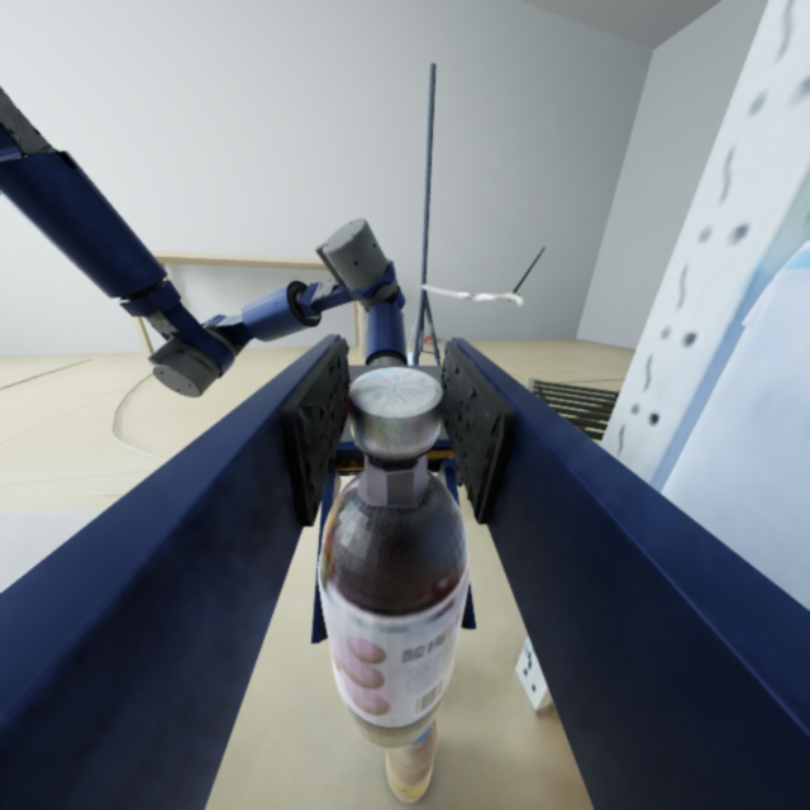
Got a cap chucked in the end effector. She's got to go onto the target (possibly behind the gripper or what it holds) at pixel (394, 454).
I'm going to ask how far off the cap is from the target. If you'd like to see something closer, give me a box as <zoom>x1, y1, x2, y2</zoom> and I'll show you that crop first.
<zoom>300, 360, 490, 550</zoom>
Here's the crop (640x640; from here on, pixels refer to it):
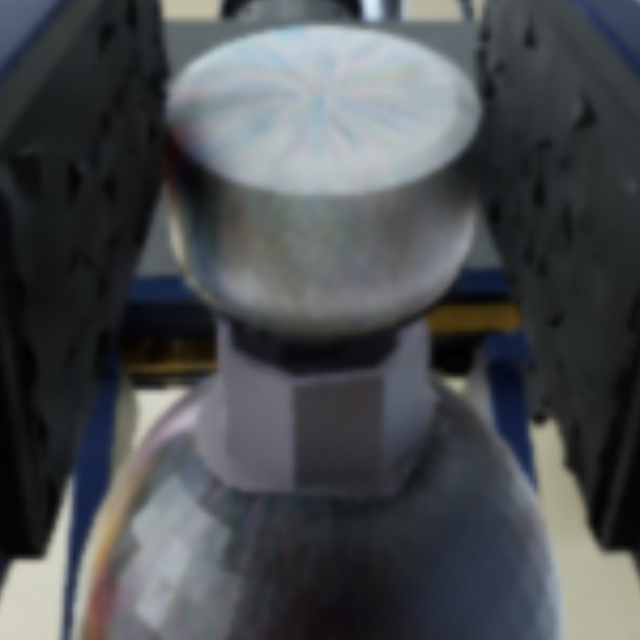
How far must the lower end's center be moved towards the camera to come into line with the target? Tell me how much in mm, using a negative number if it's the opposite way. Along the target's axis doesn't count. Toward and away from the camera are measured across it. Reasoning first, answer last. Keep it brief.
Lower end at (322, 234), target at (320, 317)
Gap along the axis ≈ 14.7 mm
Pushed straight on, it lands at (321, 345)
Its miss has a component of 28.5 px nearer to the camera
Scale that way ≈ 4.86 px/mm
Offset = 28.5 / 4.86 = 5.9 mm
=> -5.9
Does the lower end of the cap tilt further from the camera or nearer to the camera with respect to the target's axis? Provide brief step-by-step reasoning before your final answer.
If it were straight, the cap would be seen about 61° from end-on
It's seen about 49° from end-on
Its top leans 61 - 49 = 12° nearer to the camera, so its lower end points further from the camera
=> further
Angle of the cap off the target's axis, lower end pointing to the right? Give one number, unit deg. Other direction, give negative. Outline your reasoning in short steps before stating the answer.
Lower end at (322, 234)
10 mm back along its center line: (322, 161)
If it were straight, that would be at (322, 150)
The difference has a component of 0.6 px to the left
At about 9.65 px/mm, that's 0.6 / 9.65 = 0.1 mm
Its top leans asin(0.1 / 10) = 1° that way, so its lower end points to the right
=> +1
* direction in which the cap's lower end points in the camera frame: [-0.02, 0.81, 0.58]
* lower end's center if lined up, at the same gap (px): (321, 210)
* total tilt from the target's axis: 12°
